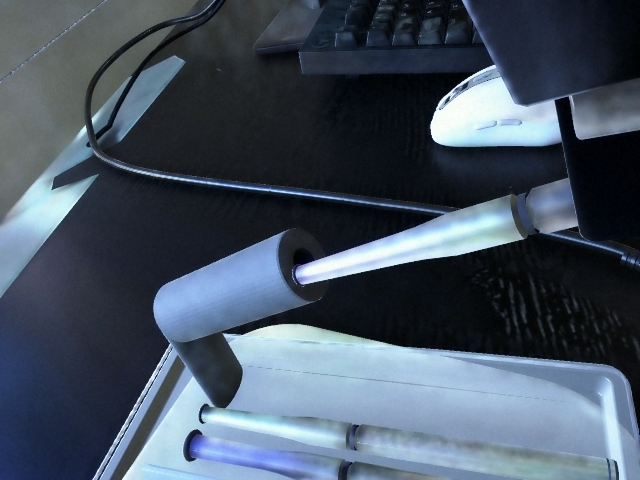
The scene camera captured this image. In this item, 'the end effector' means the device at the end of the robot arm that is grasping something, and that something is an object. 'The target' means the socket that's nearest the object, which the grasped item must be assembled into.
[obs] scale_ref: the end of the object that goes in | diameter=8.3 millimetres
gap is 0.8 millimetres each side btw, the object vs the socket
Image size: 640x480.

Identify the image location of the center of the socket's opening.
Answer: (305, 264)

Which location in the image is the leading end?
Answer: (299, 275)

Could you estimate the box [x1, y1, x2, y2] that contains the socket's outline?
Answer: [293, 247, 316, 281]

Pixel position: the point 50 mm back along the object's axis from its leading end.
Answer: (477, 227)

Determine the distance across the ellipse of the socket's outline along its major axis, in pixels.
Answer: 35 px

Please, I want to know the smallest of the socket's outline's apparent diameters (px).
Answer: 22 px

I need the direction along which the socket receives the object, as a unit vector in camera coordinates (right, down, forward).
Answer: [-0.75, 0.30, 0.59]

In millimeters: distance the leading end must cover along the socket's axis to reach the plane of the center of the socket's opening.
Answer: 4.0 mm

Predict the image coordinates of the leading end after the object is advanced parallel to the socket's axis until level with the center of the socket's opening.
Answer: (288, 279)

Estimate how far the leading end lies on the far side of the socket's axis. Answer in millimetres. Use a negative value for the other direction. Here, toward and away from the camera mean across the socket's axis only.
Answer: -9.1

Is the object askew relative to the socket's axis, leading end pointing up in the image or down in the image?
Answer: Up

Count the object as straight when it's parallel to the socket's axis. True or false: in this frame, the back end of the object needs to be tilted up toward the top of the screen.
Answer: True
